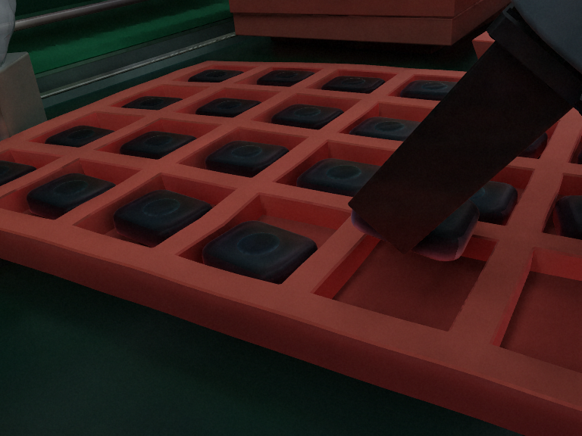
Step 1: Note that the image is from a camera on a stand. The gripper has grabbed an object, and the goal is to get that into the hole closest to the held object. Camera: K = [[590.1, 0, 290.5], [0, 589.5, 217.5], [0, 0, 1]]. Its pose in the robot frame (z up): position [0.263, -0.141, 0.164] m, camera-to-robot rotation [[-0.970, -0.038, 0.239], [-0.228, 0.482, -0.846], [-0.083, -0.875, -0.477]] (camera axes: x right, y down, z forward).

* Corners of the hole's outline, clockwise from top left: (381, 216), (499, 239), (449, 332), (312, 293)

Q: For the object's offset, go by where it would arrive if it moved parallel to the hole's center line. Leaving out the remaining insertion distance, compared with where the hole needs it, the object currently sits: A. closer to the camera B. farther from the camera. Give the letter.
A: B

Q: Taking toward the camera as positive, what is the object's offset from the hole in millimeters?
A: -15.9 mm

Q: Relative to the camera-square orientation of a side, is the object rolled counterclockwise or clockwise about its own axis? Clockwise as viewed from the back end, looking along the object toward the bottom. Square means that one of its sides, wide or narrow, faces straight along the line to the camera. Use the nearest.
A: Clockwise

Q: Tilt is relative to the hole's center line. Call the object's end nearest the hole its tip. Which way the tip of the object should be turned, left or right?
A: It should be turned to the right.
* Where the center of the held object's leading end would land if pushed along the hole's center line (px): (412, 245)
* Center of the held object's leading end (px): (412, 225)

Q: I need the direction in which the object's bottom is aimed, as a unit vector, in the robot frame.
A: [0.19, -0.06, -0.98]
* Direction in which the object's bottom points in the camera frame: [-0.09, 0.82, 0.56]
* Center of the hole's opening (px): (410, 265)

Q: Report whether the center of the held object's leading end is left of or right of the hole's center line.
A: Right
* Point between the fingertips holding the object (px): (398, 200)

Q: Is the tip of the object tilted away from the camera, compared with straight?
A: Yes

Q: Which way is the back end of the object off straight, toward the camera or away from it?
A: Toward the camera, by 4°.

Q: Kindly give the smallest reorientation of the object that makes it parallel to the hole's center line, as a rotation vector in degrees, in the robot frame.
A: [3, 11, 0]

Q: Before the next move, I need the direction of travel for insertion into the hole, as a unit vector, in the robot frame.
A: [0.00, 0.00, -1.00]
